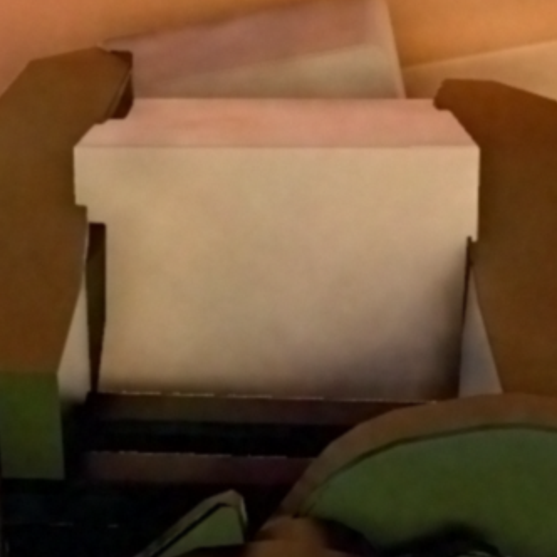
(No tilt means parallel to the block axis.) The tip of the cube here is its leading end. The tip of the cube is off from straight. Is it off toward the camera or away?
away
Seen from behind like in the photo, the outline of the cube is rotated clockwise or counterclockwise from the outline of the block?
clockwise
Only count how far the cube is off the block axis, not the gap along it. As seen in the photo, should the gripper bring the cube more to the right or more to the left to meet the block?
It should bring it more to the left.
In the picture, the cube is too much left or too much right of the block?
Too much right
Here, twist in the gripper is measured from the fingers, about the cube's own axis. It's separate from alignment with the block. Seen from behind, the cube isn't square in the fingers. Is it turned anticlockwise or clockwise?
anticlockwise
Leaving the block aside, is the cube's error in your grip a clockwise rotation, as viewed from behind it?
No
